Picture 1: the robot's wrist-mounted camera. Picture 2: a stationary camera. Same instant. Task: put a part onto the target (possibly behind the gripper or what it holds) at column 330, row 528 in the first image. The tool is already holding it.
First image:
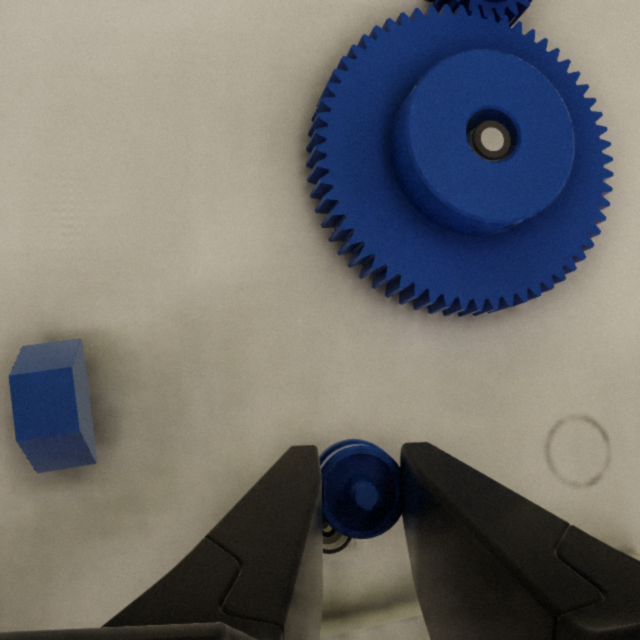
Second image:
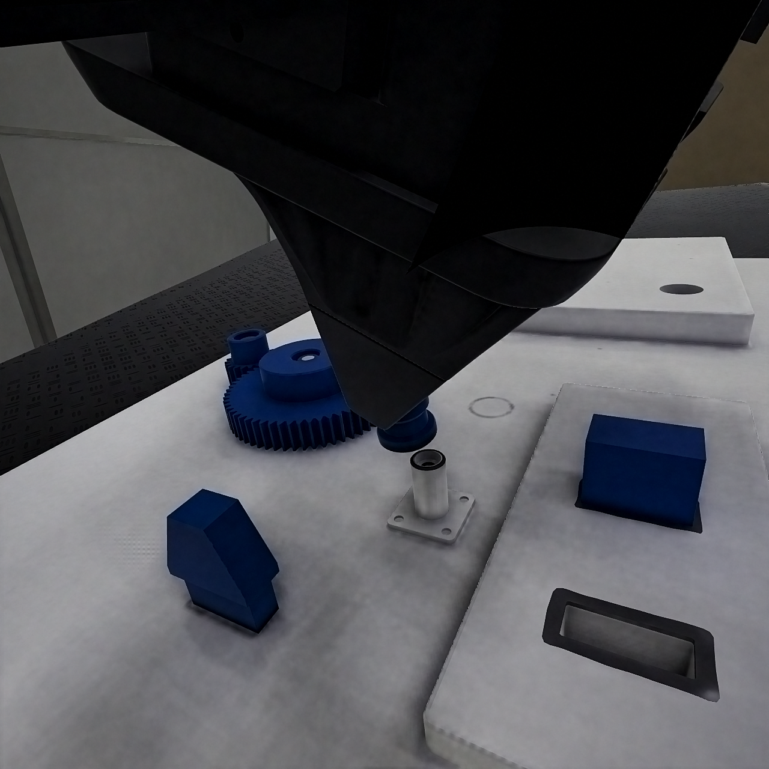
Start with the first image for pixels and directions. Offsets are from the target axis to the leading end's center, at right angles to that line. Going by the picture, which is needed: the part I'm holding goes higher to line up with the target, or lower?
lower

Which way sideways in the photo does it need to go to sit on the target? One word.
left

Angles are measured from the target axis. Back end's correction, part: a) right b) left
a

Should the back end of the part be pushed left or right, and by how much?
Right, 9°

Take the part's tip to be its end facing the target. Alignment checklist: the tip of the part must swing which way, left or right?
left
